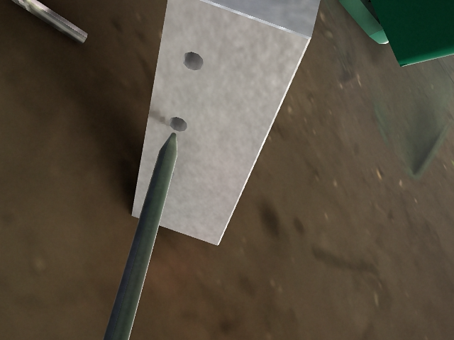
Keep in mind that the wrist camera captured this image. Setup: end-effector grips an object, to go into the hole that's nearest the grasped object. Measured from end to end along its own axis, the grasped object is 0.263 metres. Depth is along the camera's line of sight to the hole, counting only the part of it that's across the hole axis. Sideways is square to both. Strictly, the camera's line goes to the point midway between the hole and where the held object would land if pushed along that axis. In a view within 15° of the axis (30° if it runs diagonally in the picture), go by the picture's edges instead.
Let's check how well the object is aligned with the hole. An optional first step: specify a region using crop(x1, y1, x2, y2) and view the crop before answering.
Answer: crop(120, 110, 220, 210)
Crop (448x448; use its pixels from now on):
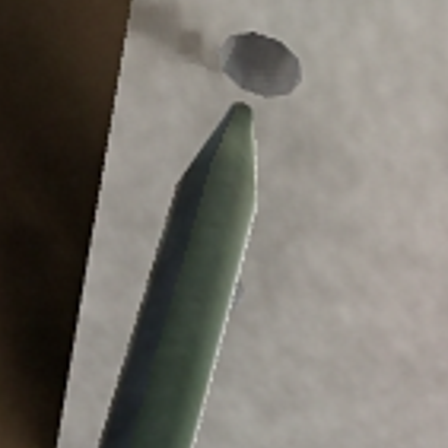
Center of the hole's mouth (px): [260, 65]
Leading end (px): [240, 111]
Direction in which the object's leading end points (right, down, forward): [0.12, -0.71, 0.69]
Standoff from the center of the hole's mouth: 3 mm
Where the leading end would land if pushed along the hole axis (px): [252, 85]
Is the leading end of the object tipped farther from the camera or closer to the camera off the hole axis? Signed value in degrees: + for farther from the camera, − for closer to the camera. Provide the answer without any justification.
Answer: 5
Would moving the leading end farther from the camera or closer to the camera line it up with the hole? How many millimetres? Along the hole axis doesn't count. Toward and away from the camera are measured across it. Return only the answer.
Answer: Closer, 2 mm
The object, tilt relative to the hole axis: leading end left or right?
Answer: Left
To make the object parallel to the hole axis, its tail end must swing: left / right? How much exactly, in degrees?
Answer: Left, 6°
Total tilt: 8°
